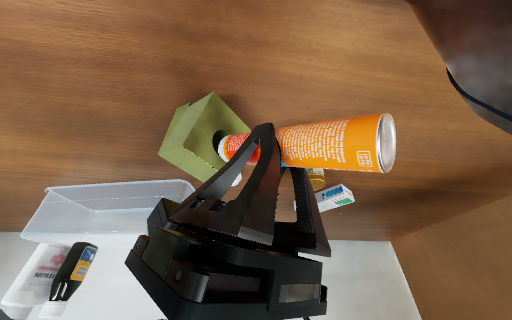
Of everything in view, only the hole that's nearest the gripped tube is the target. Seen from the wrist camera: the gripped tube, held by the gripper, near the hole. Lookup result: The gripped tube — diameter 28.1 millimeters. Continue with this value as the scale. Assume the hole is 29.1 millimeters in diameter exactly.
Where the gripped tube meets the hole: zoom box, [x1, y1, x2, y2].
[170, 80, 330, 240]
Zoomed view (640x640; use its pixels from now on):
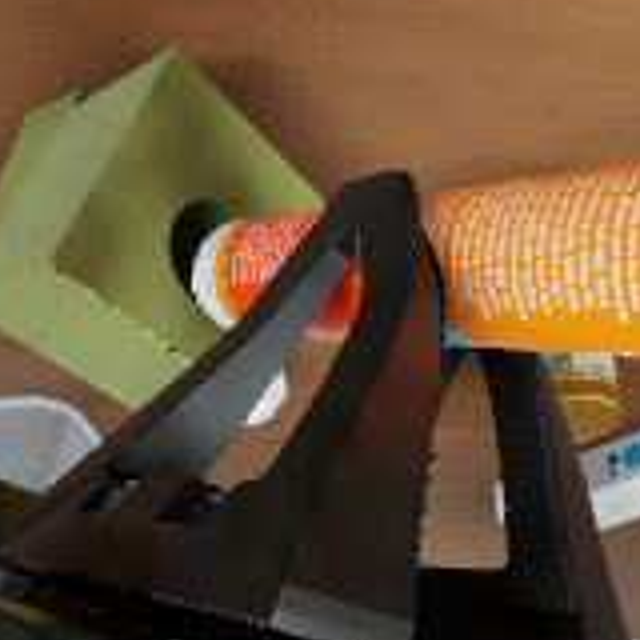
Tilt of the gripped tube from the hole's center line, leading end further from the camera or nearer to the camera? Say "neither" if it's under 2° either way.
further
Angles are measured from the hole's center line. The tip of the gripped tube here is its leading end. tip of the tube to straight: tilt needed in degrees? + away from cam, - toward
-10°
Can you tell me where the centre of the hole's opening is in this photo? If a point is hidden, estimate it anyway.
(216,254)
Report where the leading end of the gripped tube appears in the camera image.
(241,276)
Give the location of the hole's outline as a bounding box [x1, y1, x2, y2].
[169, 198, 259, 311]
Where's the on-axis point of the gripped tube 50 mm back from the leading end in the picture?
(381,270)
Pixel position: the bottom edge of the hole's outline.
(232,309)
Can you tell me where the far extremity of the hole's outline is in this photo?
(256,245)
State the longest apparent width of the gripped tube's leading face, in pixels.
113 px
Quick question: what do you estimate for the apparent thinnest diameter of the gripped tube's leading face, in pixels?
95 px
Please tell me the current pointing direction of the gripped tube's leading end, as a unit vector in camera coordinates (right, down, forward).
[-0.66, -0.02, 0.75]
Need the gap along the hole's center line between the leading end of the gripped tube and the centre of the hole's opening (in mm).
7.1 mm
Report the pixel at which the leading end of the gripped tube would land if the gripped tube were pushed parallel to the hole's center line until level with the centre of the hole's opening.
(222,281)
